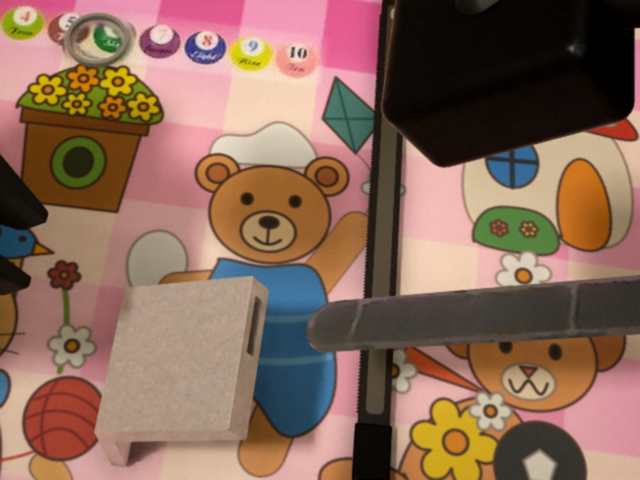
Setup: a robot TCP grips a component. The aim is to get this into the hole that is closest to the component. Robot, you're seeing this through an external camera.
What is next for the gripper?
Roll the component 20° anticlockwise, as seen from its rear end. Shift the component 1.6 mm toward the top of the picture and 2.1 mm nearer to the camera. Then push it straight in.
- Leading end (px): (309, 327)
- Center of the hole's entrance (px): (254, 326)
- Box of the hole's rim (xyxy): [246, 295, 261, 357]
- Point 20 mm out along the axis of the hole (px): (309, 322)
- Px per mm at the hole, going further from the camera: 1.6
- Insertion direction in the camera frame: [-0.89, 0.10, 0.44]
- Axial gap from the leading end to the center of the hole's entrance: 19.0 mm
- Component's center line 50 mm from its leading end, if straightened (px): (458, 317)
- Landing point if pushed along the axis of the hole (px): (258, 330)
